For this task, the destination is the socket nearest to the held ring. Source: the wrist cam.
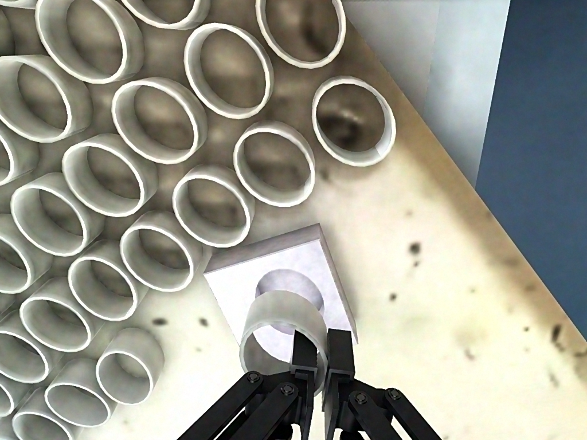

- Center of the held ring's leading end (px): (287, 329)
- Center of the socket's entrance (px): (289, 303)
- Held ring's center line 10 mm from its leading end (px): (285, 347)
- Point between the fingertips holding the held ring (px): (320, 342)
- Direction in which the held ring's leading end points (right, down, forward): [0.04, -0.39, 0.92]
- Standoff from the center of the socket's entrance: 32 mm

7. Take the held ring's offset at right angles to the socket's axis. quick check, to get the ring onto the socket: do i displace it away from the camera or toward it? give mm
away from the camera, 10 mm

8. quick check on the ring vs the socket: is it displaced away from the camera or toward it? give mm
toward the camera, 10 mm
